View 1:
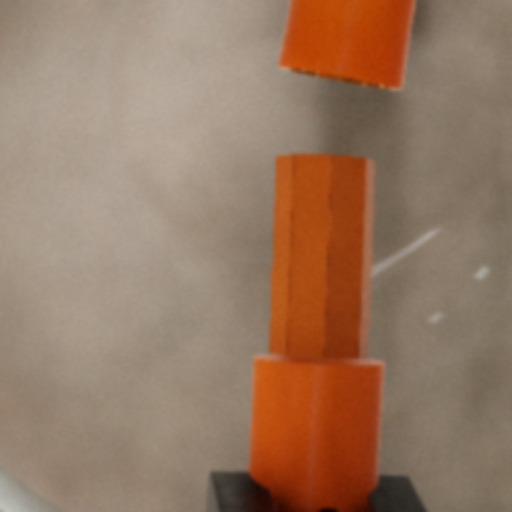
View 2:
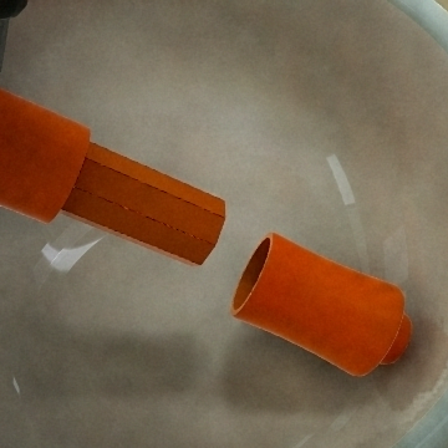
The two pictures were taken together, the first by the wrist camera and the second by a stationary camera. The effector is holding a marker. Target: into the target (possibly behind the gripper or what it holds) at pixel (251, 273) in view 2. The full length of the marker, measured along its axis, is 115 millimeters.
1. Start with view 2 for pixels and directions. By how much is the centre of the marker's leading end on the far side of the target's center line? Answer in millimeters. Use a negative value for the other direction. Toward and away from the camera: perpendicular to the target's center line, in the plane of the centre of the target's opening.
-4.1
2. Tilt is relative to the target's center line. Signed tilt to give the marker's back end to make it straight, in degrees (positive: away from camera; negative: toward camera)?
+11°
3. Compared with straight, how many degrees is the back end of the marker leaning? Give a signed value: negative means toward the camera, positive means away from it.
-11°
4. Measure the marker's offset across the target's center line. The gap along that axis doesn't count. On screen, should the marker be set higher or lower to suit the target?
lower
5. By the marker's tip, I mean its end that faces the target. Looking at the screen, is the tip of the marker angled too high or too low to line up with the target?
Too high
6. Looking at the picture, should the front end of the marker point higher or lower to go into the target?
lower
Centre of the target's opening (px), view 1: (339, 78)
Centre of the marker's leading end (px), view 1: (325, 158)
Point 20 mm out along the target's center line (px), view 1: (314, 219)
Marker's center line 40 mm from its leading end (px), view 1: (313, 454)
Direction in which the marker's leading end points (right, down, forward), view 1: [0.03, -0.99, -0.14]
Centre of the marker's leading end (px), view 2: (207, 233)
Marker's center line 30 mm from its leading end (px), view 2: (50, 167)
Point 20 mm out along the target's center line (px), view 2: (153, 228)
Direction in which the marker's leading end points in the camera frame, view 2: [0.80, 0.37, 0.46]
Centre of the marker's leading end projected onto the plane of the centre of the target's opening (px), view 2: (263, 259)
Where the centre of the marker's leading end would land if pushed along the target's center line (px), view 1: (339, 77)
